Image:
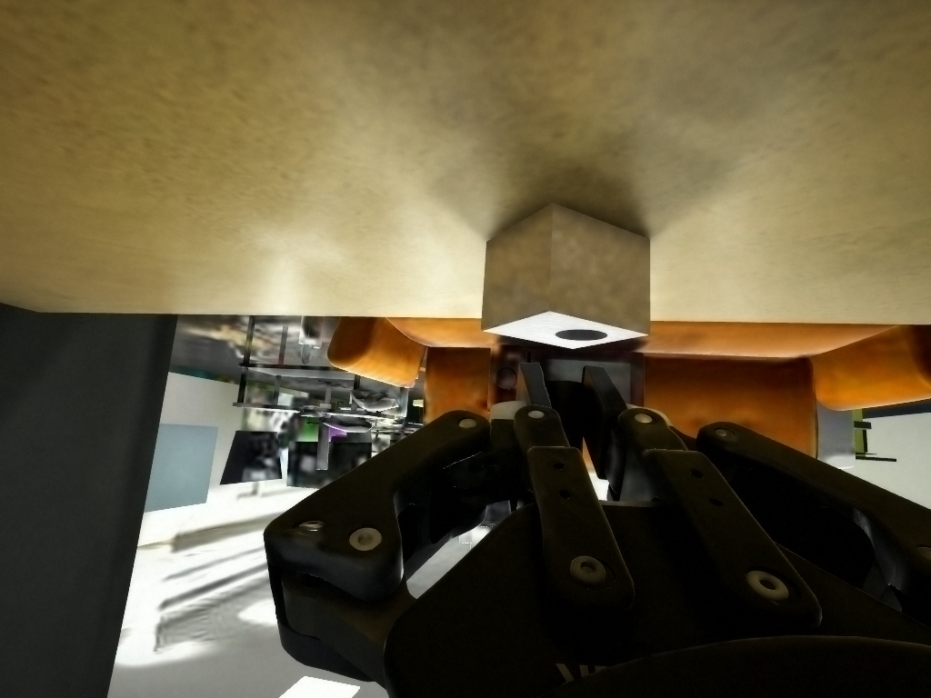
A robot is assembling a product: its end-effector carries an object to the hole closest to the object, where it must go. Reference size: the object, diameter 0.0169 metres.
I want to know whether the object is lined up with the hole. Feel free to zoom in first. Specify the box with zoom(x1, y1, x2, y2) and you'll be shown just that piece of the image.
zoom(470, 270, 640, 440)
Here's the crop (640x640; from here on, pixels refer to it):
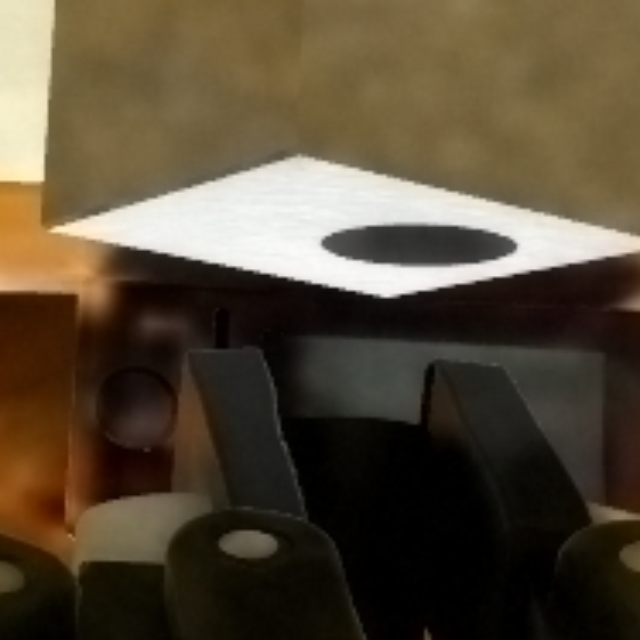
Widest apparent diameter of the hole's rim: 197 px
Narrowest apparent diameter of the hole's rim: 42 px

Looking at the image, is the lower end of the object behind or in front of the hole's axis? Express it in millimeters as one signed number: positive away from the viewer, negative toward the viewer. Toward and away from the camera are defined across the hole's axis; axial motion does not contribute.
-12
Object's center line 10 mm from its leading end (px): x=337, y=539

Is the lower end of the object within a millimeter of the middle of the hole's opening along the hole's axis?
No

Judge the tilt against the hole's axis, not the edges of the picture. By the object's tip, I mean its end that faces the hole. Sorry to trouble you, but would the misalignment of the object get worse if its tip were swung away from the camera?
Yes
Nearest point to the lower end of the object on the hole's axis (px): x=412, y=449

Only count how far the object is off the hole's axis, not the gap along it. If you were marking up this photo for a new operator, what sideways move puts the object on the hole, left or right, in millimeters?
Right, 7 mm

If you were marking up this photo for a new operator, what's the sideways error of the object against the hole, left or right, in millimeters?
Left, 7 mm
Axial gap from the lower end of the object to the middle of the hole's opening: 20 mm
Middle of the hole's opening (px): x=418, y=246
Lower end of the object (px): x=338, y=430
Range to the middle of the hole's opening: 18.9 cm
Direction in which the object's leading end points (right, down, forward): [0.05, -0.97, 0.23]
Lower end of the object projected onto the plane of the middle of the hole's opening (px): x=345, y=215
